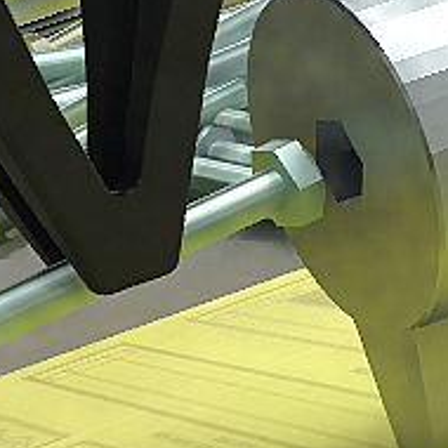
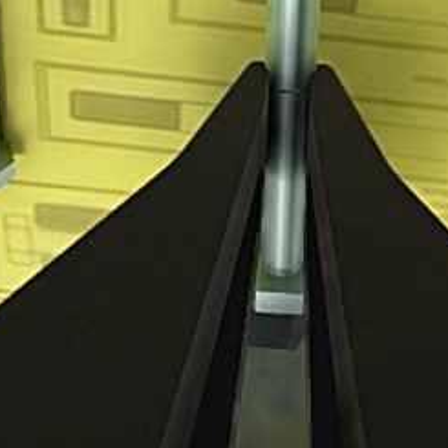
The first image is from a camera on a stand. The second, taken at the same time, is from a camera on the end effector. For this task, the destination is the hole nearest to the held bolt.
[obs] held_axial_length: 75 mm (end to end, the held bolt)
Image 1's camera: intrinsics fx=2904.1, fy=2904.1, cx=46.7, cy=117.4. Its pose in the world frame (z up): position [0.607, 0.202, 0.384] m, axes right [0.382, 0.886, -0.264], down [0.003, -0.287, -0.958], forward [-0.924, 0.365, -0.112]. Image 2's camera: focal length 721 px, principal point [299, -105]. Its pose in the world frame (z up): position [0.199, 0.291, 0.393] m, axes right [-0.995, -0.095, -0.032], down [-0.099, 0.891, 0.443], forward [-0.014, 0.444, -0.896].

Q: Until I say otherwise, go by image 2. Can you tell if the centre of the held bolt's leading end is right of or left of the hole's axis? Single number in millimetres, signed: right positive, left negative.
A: 0.6
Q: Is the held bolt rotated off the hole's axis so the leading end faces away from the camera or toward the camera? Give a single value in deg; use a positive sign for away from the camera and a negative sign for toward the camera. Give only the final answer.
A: -5
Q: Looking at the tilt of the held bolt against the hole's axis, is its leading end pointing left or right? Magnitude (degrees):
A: right, 3°
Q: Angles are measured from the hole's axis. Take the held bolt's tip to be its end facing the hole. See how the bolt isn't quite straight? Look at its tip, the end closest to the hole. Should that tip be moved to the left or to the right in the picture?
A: Left
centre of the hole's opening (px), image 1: [338, 162]
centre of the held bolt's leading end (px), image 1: [302, 176]
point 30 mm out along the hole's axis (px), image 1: [176, 218]
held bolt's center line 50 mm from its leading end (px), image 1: [39, 298]
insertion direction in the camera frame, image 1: [0.89, -0.29, 0.37]
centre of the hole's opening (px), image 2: [274, 308]
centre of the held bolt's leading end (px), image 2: [280, 282]
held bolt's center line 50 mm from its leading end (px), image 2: [292, 29]
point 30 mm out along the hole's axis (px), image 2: [289, 185]
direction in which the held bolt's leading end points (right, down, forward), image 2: [-0.04, 0.93, 0.37]
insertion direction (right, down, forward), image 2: [-0.09, 0.89, 0.44]
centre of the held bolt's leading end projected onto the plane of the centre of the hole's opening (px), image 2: [277, 306]
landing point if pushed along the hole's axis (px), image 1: [337, 164]
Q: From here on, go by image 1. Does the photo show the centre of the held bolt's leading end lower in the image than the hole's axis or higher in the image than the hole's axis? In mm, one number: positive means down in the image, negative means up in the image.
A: 0.2
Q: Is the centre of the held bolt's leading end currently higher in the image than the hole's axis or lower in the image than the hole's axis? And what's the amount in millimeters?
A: lower, 0.2 mm
